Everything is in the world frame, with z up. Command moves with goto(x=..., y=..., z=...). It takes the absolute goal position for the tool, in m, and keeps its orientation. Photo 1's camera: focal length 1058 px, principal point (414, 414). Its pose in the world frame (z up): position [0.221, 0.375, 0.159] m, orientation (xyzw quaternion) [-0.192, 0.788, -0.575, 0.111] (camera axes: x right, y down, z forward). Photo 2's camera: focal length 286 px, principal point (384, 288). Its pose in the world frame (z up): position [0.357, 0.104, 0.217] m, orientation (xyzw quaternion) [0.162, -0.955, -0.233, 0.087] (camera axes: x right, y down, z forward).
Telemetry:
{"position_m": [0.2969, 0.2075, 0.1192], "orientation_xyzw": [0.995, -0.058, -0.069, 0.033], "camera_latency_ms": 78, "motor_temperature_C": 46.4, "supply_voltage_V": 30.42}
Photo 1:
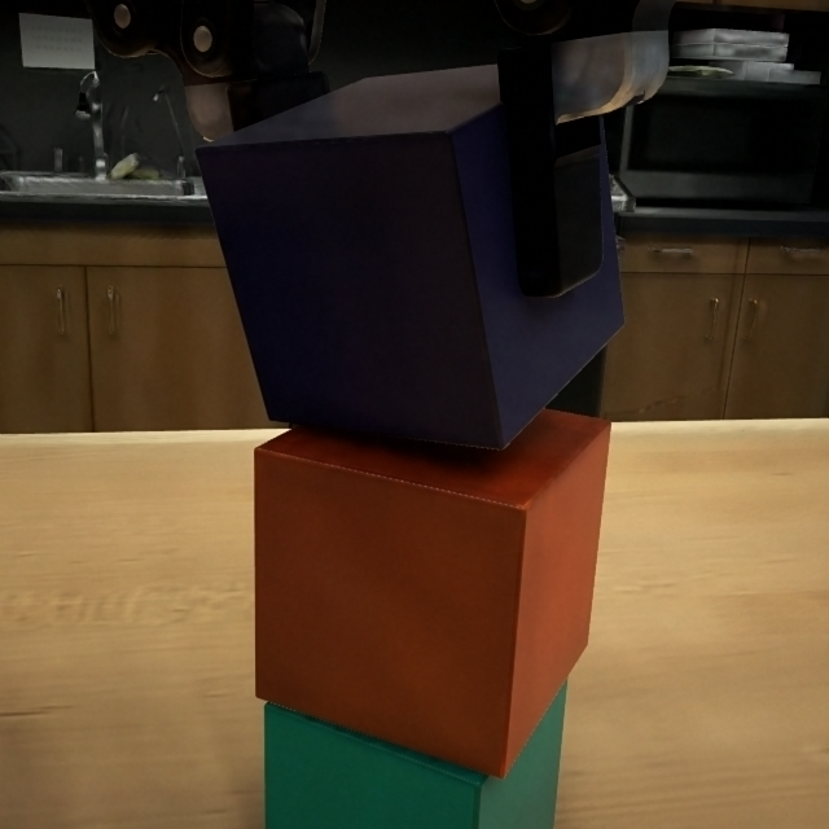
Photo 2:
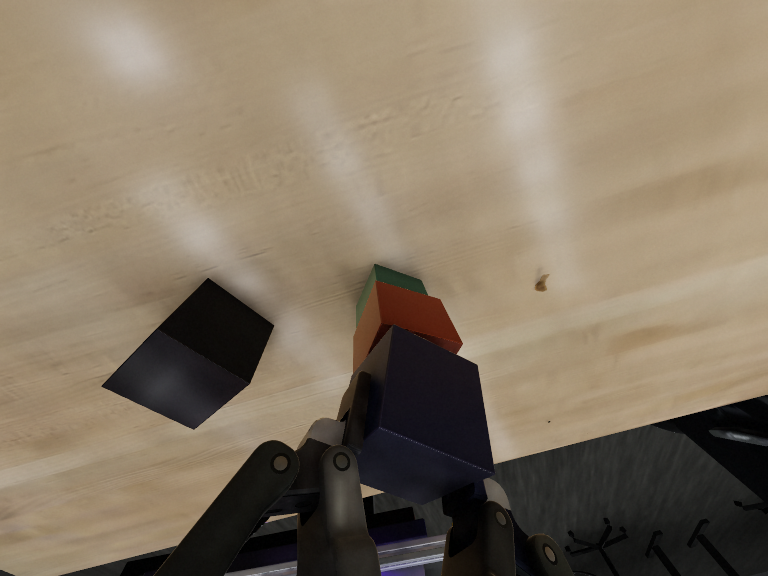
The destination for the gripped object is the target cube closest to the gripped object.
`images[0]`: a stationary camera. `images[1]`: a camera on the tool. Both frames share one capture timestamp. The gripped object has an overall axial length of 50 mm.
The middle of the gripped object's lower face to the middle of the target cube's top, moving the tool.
goto(x=0.2949, y=0.2141, z=0.1098)
